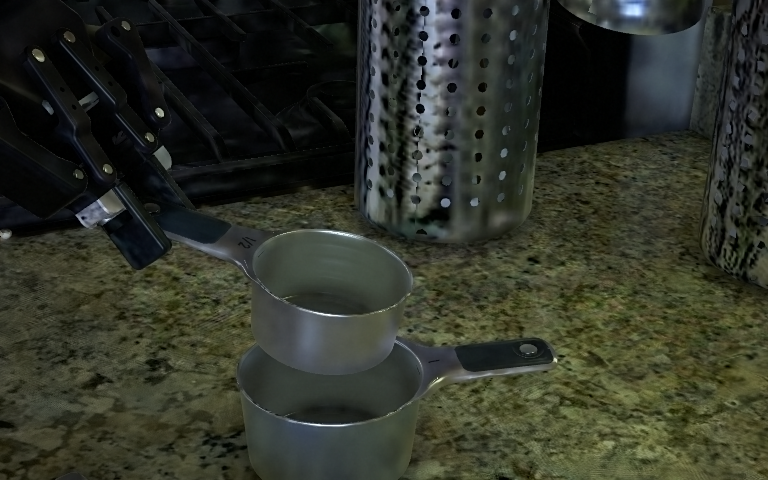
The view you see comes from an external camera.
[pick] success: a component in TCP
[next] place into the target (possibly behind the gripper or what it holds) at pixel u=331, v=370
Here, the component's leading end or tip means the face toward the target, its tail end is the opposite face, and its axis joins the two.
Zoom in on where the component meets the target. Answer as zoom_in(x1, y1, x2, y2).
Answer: zoom_in(190, 70, 600, 480)
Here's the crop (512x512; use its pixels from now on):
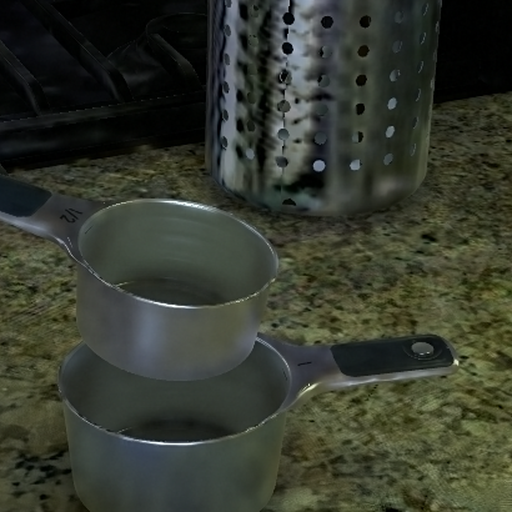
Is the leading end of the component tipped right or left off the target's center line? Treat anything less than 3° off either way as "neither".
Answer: left
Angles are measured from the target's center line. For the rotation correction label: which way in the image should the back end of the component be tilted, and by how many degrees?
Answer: Left, 7°
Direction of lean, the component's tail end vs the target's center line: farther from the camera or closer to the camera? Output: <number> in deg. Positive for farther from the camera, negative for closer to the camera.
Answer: -3
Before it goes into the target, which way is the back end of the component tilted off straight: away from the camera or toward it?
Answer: The back end is tilted 3° toward the camera.
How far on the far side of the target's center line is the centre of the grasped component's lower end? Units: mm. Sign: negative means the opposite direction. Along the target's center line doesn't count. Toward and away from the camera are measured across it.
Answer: 5
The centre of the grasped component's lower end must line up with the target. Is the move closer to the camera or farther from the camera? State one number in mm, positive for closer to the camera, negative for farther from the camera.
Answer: 5
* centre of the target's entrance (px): (176, 375)
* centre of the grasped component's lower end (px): (165, 329)
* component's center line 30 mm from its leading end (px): (176, 260)
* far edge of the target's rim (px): (176, 318)
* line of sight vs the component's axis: 56°
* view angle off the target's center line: 58°
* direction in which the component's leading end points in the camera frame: [-0.15, 0.86, 0.49]
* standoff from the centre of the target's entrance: 16 mm
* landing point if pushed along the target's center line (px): (165, 368)
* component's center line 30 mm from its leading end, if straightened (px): (166, 257)
